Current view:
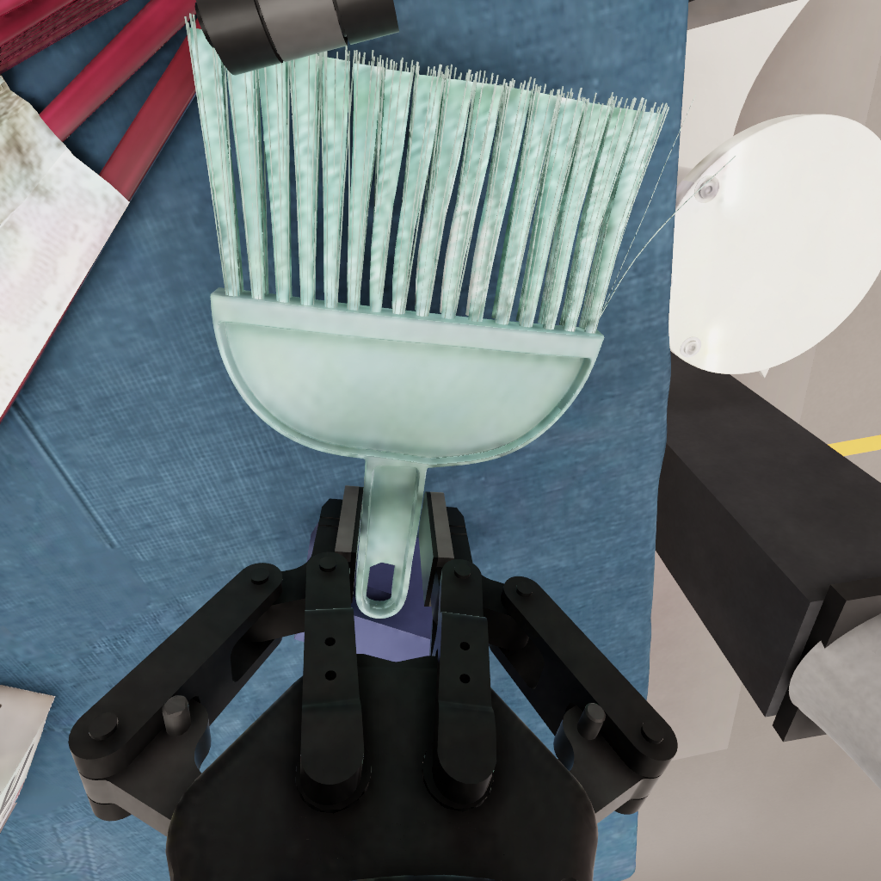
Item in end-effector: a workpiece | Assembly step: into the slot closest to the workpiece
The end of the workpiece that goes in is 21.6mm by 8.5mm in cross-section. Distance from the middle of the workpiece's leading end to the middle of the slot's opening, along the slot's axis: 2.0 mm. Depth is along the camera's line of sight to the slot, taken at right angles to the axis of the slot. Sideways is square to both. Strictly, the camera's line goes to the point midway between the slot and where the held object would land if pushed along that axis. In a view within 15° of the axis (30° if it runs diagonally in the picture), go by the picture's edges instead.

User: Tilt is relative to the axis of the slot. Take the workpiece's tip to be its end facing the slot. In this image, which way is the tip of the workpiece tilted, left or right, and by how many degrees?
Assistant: Right, 21.3 degrees

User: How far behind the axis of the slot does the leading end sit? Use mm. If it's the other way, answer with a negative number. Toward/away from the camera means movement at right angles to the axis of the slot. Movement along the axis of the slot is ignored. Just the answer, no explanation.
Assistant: -8.6

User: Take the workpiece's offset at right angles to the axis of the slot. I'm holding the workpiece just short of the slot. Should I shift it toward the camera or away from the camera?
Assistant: I should shift it away from the camera.

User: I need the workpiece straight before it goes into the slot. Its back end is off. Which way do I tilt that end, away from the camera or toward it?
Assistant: Away from the camera.

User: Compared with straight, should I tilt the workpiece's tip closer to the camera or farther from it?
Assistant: Closer to the camera.

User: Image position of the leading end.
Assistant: [378, 612]

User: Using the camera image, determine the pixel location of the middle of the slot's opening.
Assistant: [373, 595]

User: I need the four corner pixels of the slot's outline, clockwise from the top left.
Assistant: [351, 580], [394, 595], [395, 610], [350, 596]

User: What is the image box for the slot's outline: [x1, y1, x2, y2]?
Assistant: [350, 580, 395, 610]

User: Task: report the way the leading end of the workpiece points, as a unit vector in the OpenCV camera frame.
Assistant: [-0.13, 0.87, 0.48]

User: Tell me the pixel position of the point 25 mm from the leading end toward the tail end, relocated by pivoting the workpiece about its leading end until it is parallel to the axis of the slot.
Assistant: [406, 573]

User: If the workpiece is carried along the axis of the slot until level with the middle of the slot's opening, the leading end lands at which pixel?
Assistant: [376, 615]
